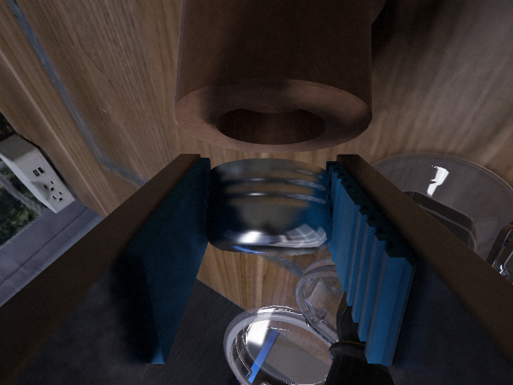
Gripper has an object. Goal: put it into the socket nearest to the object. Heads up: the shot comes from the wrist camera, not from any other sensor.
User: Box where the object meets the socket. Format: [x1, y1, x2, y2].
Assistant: [100, 70, 410, 380]
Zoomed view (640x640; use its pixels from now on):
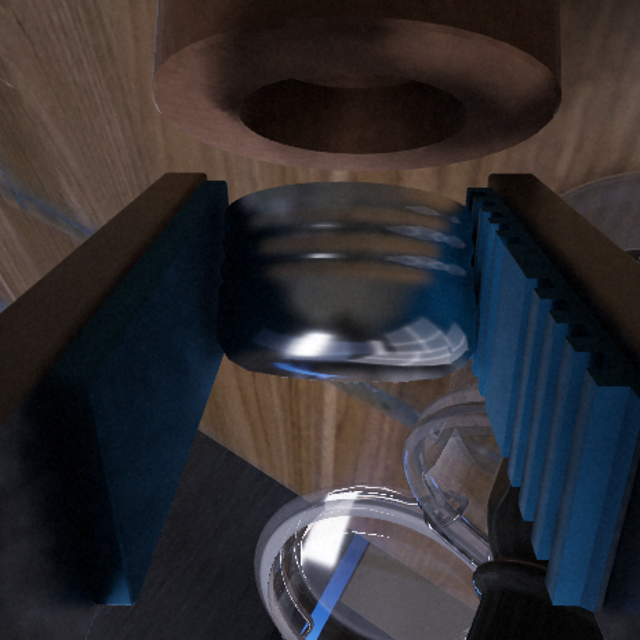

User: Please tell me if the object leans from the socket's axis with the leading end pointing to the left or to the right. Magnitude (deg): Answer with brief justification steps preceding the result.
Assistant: Leading end at [348, 224]
20 mm back along its center line: [344, 372]
If it were straight, that would be at [343, 372]
The difference has a component of 1.0 px to the right
At about 7.62 px/mm, that's 1.0 / 7.62 = 0.1 mm
Its back end leans asin(0.1 / 20) = 0° that way
Answer: 0 deg

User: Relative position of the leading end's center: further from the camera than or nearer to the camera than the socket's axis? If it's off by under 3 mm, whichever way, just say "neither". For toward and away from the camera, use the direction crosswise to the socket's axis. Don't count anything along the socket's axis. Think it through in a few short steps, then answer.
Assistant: Leading end at [348, 224], socket at [352, 121]
Gap along the axis ≈ 17.9 mm
Pushed straight in, it lands at [352, 99]
Its miss has a component of 22.1 px nearer to the camera
Scale that way ≈ 2.44 px/mm
Offset = 22.1 / 2.44 = 9.1 mm
Answer: Nearer

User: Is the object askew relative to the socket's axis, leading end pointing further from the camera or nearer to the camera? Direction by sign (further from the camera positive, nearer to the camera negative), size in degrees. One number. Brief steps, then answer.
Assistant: If it were straight, the object would be seen about 80° from end-on
It's seen about 74° from end-on
Its back end leans 80 - 74 = 6° nearer to the camera, so its leading end points further from the camera
Answer: 6

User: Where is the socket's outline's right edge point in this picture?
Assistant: [466, 123]

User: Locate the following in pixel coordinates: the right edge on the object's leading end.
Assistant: [471, 227]

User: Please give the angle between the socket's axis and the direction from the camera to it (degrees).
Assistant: 70

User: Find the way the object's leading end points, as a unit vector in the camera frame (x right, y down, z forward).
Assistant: [0.04, -0.97, 0.23]

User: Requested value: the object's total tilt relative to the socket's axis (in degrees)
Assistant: 6
